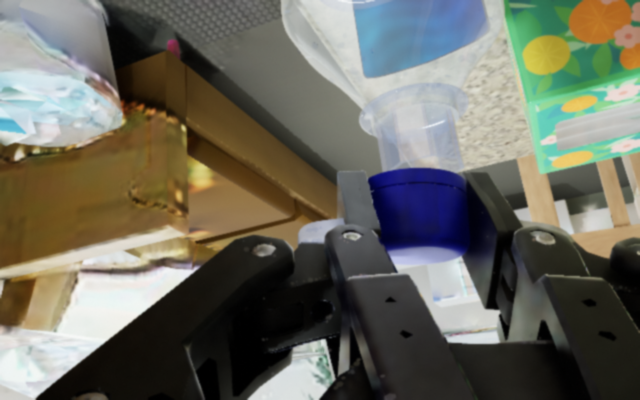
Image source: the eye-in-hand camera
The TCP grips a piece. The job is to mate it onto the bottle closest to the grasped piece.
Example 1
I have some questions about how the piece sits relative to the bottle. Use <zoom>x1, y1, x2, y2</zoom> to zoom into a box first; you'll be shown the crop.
<zoom>310, 130, 510, 330</zoom>
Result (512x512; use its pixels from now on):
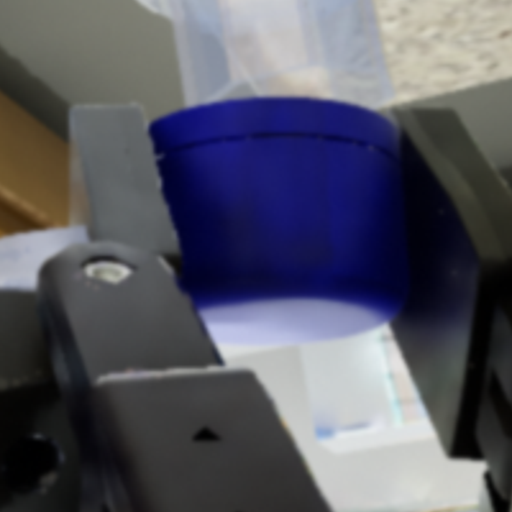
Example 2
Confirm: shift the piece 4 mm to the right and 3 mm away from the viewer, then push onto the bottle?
Not yet. Swing the piece's rear end 7° to the right, pivoting on its leading end. Then make that move, and slide it straight on.
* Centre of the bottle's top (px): (291, 105)
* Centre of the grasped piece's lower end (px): (263, 142)
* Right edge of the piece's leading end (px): (399, 133)
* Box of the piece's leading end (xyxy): [131, 95, 398, 181]
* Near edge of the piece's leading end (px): (253, 96)
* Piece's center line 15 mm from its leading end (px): (269, 274)
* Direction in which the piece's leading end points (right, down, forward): [0.01, -0.95, 0.30]
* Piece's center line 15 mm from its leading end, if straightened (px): (286, 271)
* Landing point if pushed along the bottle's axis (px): (256, 104)
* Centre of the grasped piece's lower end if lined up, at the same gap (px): (298, 143)
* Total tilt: 7°
